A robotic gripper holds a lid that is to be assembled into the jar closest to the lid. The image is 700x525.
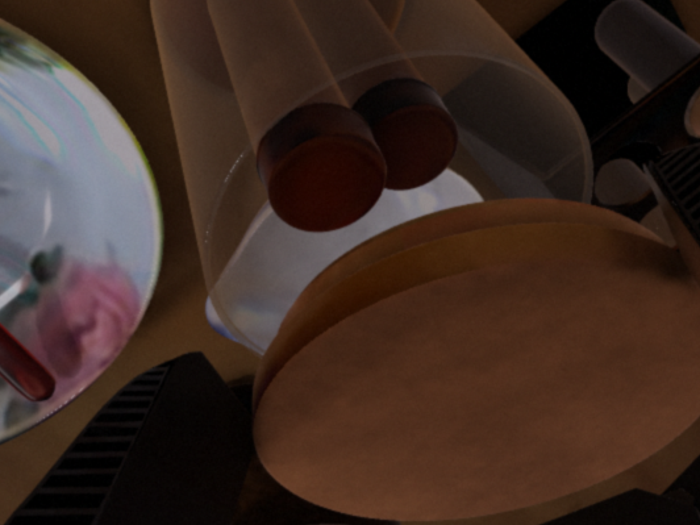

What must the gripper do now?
Tilt the lid's back end 14.2 deg right and 6.2 deg closer to the camera, pivoting on its leading end. Move the lid 3.3 mm left and 12.0 mm closer to the camera. Then push it straight in.
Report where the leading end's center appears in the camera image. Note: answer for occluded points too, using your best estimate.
(484, 332)
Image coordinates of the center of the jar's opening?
(414, 232)
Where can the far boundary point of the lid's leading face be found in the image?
(533, 416)
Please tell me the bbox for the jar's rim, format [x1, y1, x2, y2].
[211, 57, 588, 375]
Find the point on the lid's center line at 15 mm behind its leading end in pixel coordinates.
(497, 391)
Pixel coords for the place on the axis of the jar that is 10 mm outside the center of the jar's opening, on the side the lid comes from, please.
(427, 257)
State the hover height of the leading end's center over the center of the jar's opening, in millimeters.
27.6
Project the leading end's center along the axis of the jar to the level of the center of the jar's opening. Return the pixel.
(443, 256)
